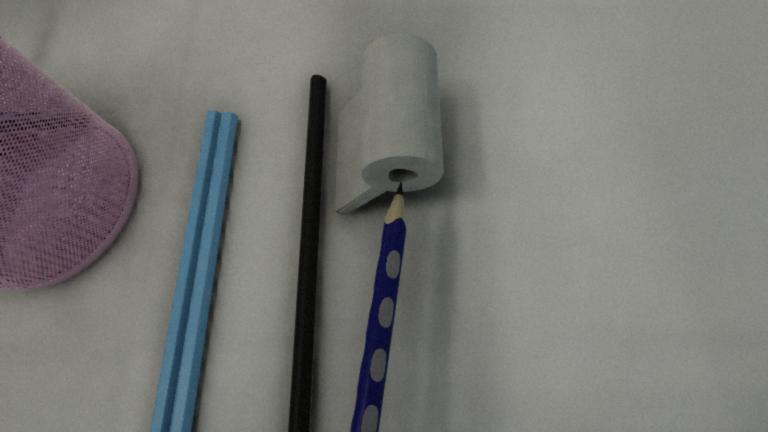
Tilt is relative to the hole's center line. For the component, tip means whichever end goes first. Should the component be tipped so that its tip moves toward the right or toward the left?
Its tip should move toward the left.
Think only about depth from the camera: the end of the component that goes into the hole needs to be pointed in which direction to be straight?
Toward the camera
